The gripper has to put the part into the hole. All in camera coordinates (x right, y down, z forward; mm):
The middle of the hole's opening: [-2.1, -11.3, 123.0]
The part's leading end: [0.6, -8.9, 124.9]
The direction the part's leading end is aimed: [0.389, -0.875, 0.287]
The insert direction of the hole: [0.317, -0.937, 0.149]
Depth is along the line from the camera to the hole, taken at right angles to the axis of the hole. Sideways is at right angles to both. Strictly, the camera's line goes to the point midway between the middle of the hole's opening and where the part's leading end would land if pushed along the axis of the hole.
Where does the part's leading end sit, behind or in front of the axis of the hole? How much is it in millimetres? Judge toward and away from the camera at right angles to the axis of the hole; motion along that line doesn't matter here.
Behind, 1.9 mm
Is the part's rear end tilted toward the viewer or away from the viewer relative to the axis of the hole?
Toward
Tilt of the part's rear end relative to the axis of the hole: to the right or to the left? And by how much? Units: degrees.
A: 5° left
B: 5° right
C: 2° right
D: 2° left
A
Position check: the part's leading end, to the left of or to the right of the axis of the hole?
Right
